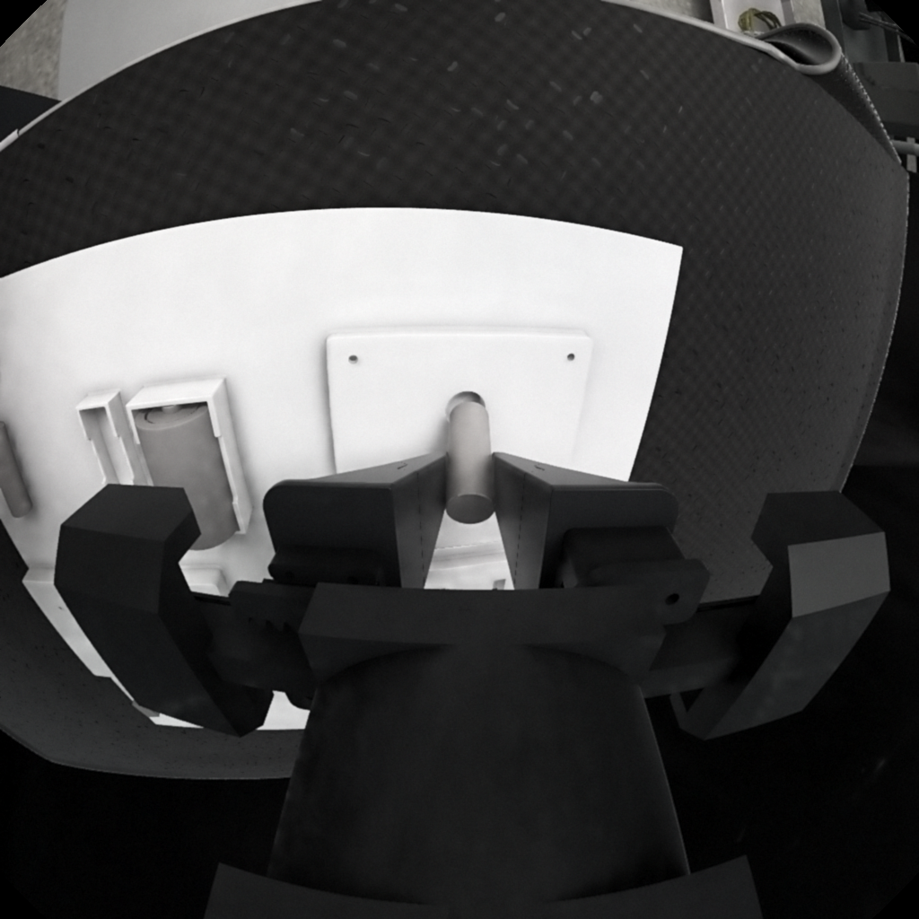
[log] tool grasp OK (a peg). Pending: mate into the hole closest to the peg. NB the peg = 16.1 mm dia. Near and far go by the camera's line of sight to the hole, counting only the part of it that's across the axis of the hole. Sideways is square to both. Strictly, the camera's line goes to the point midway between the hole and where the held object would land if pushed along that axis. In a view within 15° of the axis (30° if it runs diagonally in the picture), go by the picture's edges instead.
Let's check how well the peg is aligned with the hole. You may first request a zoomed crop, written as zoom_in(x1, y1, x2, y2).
zoom_in(390, 370, 580, 560)
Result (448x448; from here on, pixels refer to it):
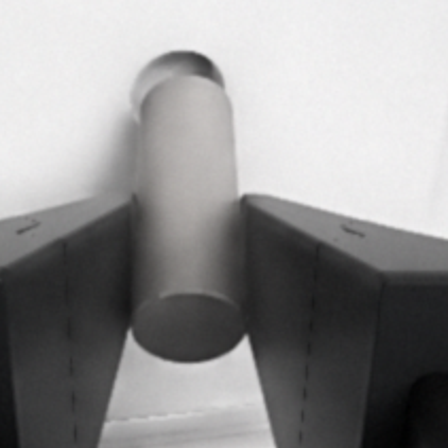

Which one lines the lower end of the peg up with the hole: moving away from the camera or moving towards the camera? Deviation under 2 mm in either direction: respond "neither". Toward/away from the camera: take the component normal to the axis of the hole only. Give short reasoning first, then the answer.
Leading end at [186, 111], hole at [177, 95]
Gap along the axis ≈ 5.4 mm
Pushed straight in, it lands at [178, 98]
Its miss has a component of 3.0 px away from the camera
Scale that way ≈ 4.93 px/mm
Offset = 3.0 / 4.93 = 0.6 mm
Answer: neither

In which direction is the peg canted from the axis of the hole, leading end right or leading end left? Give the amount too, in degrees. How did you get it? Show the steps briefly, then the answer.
Leading end at [186, 111]
30 mm back along its center line: [187, 232]
If it were straight, that would be at [236, 199]
The difference has a component of 59.2 px left
At about 6.72 px/mm, that's 59.2 / 6.72 = 8.8 mm
Its tail end leans asin(8.8 / 30) = 17° that way, so its leading end points right
Answer: 17° right

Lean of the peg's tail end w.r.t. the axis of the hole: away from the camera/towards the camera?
Away

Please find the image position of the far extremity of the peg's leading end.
[206, 144]

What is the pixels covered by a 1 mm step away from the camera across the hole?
4.9

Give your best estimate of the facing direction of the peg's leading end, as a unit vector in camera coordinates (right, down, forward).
[0.01, -0.68, 0.73]

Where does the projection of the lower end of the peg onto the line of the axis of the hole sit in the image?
[185, 108]
